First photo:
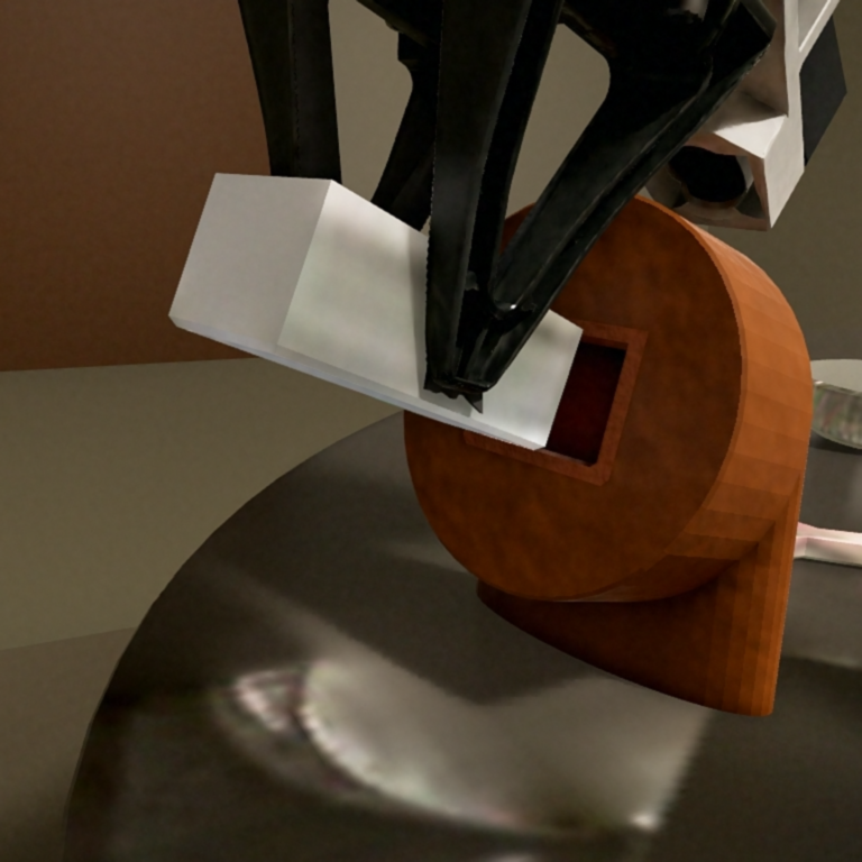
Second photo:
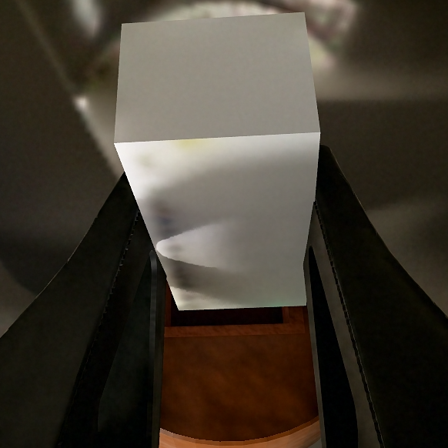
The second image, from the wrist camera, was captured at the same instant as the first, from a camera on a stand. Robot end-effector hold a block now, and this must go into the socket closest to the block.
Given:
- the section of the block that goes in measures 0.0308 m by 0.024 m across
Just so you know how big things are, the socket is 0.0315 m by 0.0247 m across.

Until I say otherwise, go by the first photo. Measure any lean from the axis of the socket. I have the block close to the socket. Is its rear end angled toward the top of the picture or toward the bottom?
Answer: Top
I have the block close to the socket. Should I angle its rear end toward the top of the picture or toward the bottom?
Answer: Bottom
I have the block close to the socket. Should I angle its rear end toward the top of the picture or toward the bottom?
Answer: Bottom
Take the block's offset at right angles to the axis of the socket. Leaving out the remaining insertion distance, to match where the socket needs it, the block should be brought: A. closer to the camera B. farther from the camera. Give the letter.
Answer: A
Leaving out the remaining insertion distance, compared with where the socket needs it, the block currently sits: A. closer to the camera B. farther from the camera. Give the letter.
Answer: B
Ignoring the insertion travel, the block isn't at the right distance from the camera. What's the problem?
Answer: It's too far from the camera.
